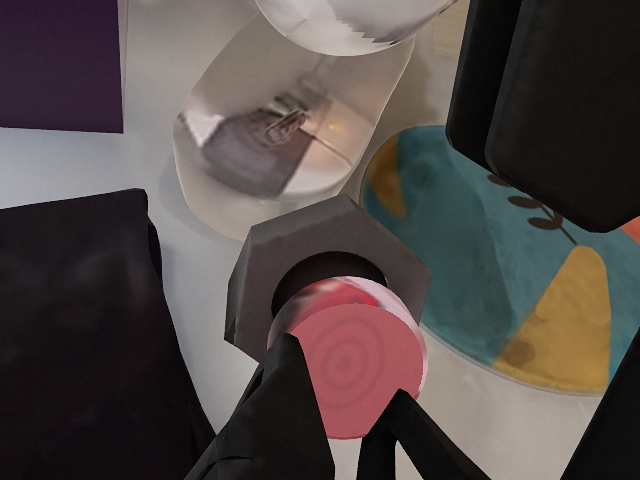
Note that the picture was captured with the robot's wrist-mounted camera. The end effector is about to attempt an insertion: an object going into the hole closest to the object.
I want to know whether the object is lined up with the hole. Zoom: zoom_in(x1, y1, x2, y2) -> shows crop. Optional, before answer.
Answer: zoom_in(180, 150, 510, 480)
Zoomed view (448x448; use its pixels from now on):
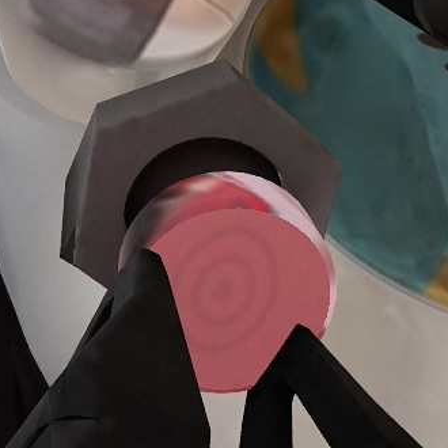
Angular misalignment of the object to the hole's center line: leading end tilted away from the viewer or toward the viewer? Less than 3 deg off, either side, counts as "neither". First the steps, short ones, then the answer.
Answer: Leading end at (219, 263)
10 mm back along its center line: (225, 283)
If it were straight, that would be at (225, 283)
The difference has a component of 0.2 px away from the viewer
At about 4.01 px/mm, that's 0.2 / 4.01 = 0.0 mm
Its back end leans asin(0.0 / 10) = 0° that way
Final answer: neither
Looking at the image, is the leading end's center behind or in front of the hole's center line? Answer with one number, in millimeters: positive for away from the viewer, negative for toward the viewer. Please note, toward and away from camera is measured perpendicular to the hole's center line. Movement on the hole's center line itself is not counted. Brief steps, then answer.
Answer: Leading end at (219, 263), hole at (207, 217)
Gap along the axis ≈ 40.3 mm
Pushed straight in, it lands at (199, 197)
Its miss has a component of 20.9 px toward the viewer
Scale that way ≈ 3.24 px/mm
Offset = 20.9 / 3.24 = 6.5 mm
Final answer: -6.5
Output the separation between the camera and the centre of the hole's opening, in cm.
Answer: 22.7 cm
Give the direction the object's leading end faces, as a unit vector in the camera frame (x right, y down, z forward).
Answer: [-0.10, -0.29, 0.95]
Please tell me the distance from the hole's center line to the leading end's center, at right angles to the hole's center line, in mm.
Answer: 6.5 mm
